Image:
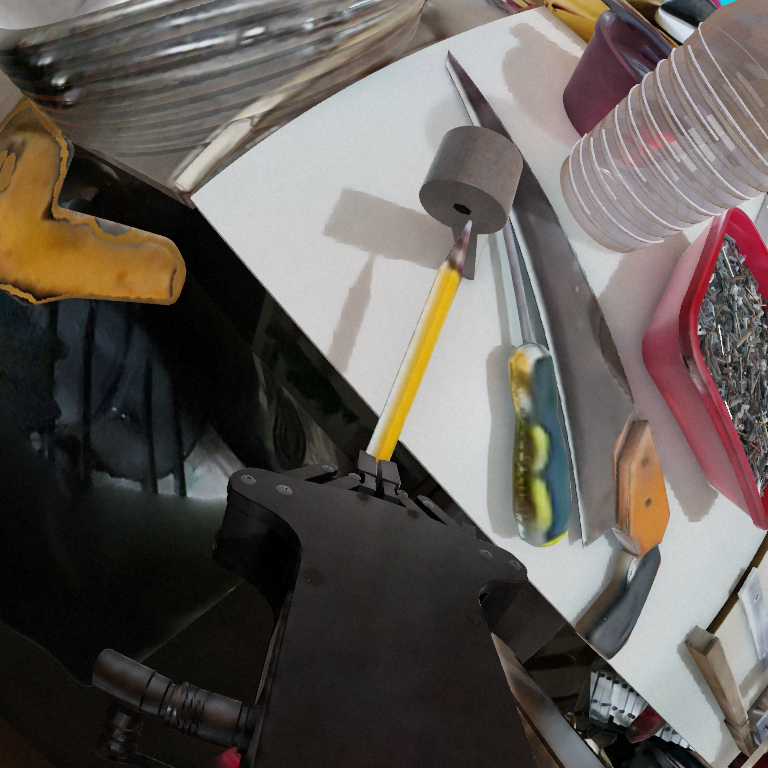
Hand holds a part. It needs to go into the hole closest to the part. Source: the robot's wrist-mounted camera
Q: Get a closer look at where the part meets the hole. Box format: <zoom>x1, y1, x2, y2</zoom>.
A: <zoom>420, 170, 540, 290</zoom>
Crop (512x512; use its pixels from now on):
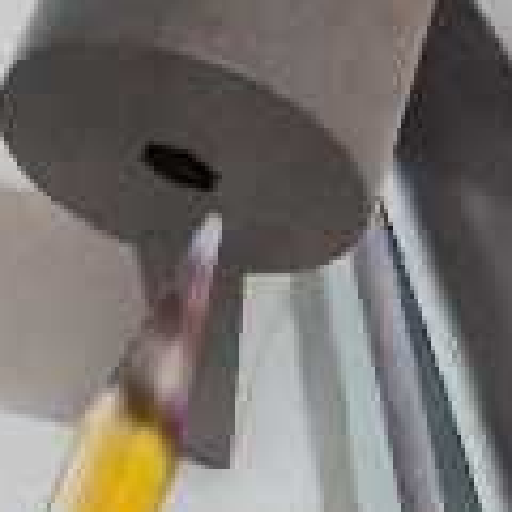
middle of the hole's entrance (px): (180, 167)
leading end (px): (215, 216)
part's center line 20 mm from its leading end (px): (151, 384)
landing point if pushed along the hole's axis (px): (217, 210)
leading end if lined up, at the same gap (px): (178, 174)

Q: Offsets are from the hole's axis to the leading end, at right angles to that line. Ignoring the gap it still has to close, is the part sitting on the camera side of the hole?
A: No

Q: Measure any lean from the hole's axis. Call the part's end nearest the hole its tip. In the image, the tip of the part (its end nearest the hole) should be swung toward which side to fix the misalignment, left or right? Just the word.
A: left

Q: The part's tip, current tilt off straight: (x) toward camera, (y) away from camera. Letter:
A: x

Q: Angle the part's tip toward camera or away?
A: away
